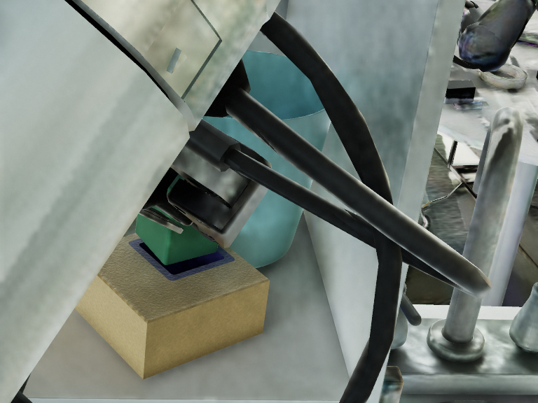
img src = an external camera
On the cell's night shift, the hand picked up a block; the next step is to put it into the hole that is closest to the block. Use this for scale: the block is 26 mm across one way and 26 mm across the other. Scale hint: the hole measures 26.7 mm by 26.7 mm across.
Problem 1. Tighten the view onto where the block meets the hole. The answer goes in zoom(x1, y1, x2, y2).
zoom(100, 180, 260, 340)
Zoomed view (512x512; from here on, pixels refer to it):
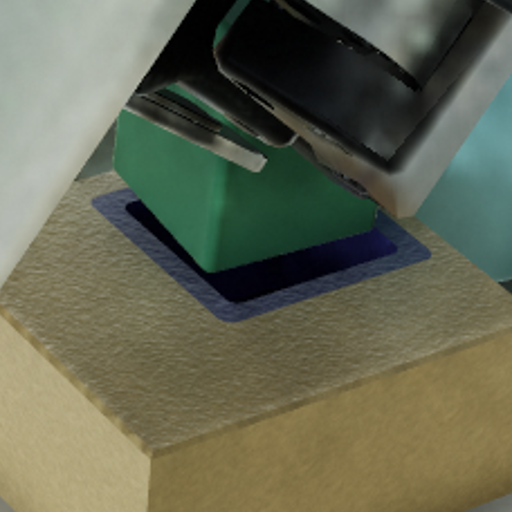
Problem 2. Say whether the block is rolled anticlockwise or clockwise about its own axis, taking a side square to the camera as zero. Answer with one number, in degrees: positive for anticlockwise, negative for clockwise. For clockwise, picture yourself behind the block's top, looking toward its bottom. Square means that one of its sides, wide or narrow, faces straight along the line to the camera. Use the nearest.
35
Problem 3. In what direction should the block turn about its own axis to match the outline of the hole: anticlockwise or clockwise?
Anticlockwise
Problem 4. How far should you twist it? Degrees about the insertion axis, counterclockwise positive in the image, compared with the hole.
+3
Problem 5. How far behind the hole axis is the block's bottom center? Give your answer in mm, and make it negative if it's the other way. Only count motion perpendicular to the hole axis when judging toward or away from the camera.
2
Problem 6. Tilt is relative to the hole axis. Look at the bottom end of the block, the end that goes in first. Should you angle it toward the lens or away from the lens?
toward
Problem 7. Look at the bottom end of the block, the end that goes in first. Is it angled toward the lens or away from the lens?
away
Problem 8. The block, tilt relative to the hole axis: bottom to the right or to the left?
Left
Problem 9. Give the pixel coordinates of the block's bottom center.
(242, 200)
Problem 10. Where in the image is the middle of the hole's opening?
(260, 228)
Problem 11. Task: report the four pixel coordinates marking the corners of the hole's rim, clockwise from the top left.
(119, 205), (286, 155), (402, 250), (233, 305)
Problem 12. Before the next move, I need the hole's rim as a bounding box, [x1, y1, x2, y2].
[119, 155, 402, 305]
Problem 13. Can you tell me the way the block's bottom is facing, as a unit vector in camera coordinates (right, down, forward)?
[-0.16, 0.83, 0.54]
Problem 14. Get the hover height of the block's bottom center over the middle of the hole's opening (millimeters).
3
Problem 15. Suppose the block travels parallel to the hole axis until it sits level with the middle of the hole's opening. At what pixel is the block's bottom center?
(240, 220)
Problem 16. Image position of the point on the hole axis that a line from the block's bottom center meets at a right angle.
(262, 208)
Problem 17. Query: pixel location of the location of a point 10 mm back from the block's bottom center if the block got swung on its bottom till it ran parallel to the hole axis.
(248, 136)
